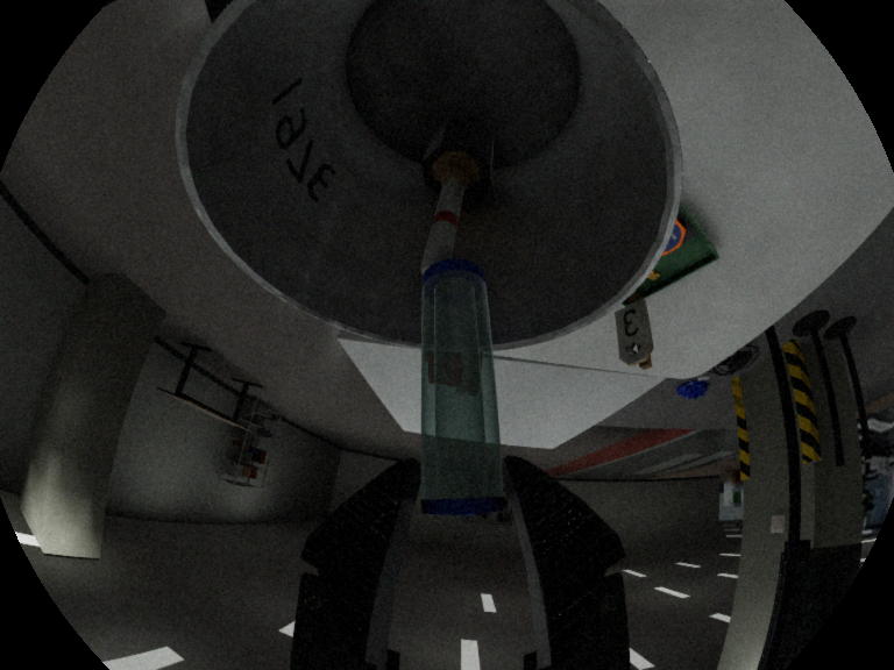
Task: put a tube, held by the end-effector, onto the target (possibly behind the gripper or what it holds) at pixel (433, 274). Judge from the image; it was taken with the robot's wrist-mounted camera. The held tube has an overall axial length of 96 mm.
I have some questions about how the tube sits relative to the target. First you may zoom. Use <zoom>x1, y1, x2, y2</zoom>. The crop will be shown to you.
<zoom>370, 230, 530, 390</zoom>
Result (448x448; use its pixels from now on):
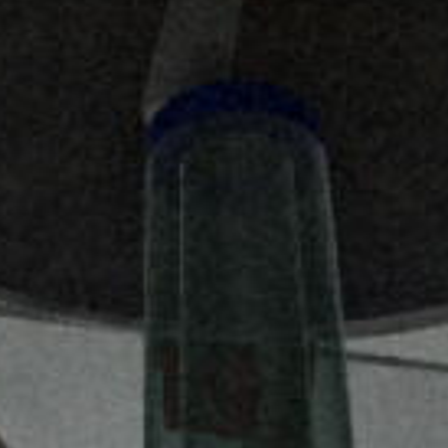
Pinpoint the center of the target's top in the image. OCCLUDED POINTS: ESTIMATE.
(178, 123)
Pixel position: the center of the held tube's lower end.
(235, 137)
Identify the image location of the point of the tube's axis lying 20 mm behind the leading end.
(239, 244)
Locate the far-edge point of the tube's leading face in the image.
(223, 187)
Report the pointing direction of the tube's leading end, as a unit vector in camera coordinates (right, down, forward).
[-0.02, -0.88, 0.47]
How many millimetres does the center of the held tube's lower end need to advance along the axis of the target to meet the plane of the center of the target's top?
3.0 mm
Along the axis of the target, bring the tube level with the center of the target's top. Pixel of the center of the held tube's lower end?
(237, 122)
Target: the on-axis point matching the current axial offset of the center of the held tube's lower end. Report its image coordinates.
(174, 137)
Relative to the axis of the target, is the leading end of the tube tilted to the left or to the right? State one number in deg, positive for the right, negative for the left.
-10
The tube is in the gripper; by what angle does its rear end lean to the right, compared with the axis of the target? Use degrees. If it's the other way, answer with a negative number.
+10
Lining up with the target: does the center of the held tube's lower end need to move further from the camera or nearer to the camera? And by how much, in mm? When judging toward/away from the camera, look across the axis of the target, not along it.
3.2 mm further
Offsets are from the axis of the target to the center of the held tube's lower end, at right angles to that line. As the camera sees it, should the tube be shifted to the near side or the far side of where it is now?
the far side
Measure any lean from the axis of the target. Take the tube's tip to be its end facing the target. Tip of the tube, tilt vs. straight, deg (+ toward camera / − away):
-2°
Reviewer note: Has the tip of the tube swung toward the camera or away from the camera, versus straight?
The tip has swung 2° away from the camera.
